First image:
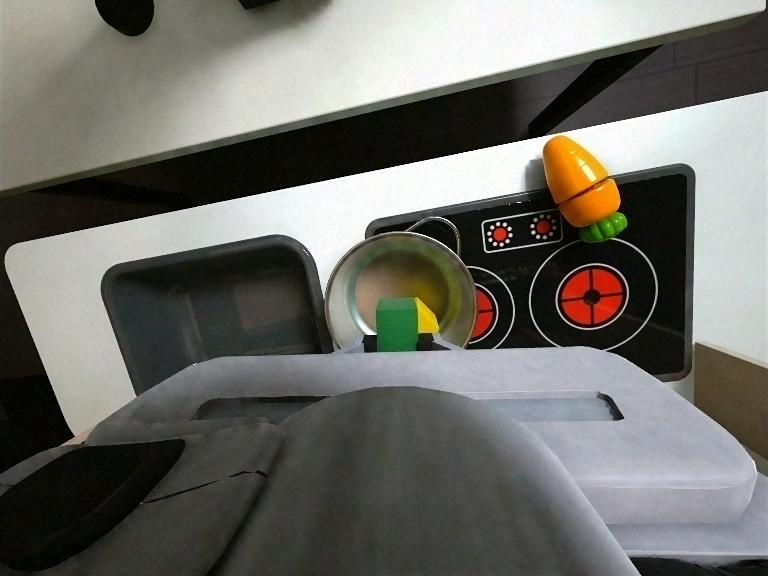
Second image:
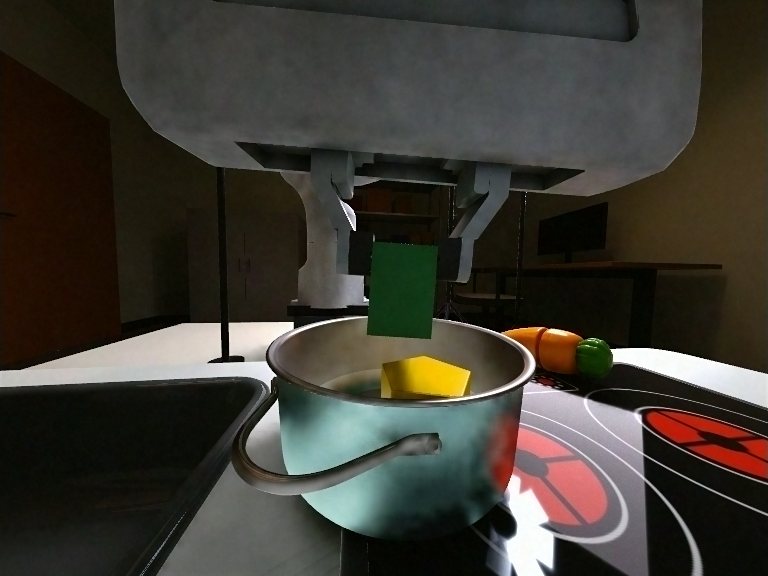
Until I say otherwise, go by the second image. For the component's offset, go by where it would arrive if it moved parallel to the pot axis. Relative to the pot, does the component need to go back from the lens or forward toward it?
Back from the lens, 7.4 mm.
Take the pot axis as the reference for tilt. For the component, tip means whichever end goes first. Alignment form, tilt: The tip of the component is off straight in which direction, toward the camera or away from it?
The tip is off straight by 2° toward the camera.
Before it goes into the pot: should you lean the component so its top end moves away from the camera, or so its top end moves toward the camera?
toward
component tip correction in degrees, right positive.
3
